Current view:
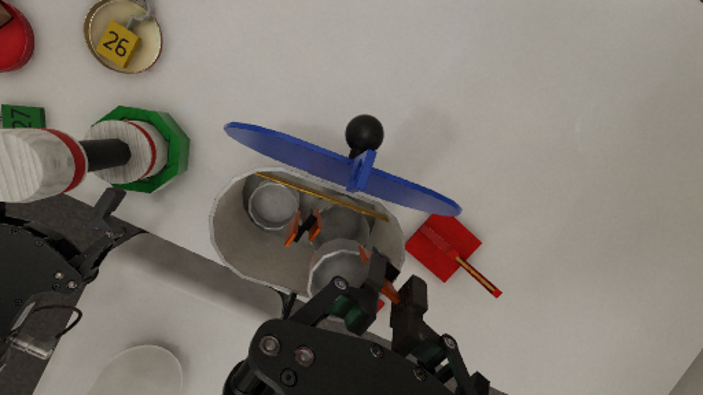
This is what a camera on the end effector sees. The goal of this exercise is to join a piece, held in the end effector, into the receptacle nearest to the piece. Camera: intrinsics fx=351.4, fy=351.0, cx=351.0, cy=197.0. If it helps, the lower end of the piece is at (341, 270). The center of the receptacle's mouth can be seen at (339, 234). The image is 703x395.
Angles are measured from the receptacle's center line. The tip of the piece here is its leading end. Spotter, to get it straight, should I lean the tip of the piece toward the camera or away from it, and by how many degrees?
Toward the camera, 7.4°
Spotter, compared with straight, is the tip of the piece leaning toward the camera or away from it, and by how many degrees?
Away from the camera, 7.4°
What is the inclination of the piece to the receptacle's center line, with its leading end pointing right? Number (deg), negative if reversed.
0.2
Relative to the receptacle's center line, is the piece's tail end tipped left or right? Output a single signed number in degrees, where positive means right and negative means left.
-0.2
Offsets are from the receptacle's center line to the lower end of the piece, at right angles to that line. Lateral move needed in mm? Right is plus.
5 mm
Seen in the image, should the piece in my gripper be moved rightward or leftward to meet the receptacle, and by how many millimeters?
Rightward, 5 mm
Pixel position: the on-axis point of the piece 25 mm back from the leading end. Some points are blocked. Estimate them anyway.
(343, 280)
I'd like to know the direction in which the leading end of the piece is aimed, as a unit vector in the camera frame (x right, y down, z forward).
[-0.08, -0.08, 0.99]
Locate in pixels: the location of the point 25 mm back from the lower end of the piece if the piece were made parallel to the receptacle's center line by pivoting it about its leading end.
(345, 285)
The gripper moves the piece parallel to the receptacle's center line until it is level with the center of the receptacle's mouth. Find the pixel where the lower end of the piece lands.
(334, 235)
